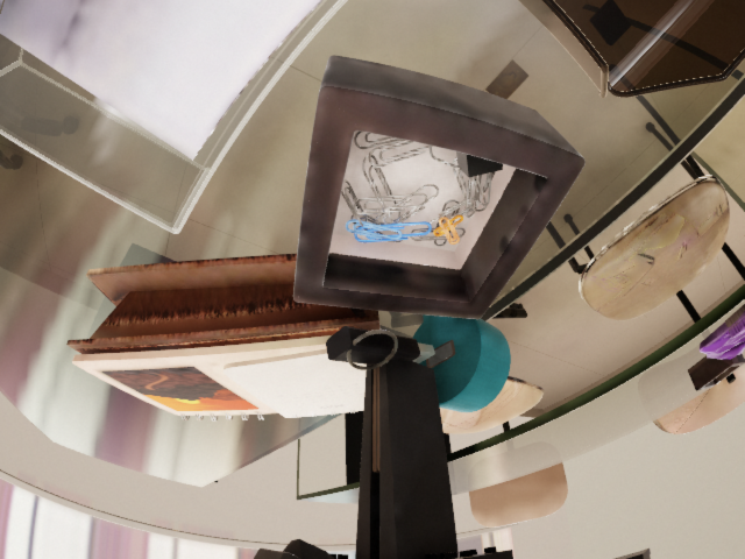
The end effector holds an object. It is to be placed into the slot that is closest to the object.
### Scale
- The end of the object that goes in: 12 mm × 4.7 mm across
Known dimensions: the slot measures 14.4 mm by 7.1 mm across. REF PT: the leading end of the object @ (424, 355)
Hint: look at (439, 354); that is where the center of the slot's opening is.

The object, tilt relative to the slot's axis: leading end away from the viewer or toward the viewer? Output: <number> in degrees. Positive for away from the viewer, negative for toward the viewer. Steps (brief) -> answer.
If it were straight, the object would be seen about 47° from end-on
It's seen about 39° from end-on
Its tail end leans 47 - 39 = 8° toward the viewer, so its leading end points away from the viewer
Final answer: 8
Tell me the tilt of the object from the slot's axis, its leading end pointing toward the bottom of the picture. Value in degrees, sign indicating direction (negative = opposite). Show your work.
Leading end at (424, 355)
30 mm back along its center line: (373, 348)
If it were straight, that would be at (370, 334)
The difference has a component of 11.8 px toward the bottom of the picture
At about 2.61 px/mm, that's 11.8 / 2.61 = 4.5 mm
Its tail end leans asin(4.5 / 30) = 9° that way, so its leading end points toward the top of the picture
Final answer: -9
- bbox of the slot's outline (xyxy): [427, 341, 452, 367]
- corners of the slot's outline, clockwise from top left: (427, 354), (450, 341), (452, 355), (429, 367)
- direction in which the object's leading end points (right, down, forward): [0.73, 0.23, 0.64]
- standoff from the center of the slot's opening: 12.2 mm
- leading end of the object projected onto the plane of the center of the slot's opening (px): (442, 362)
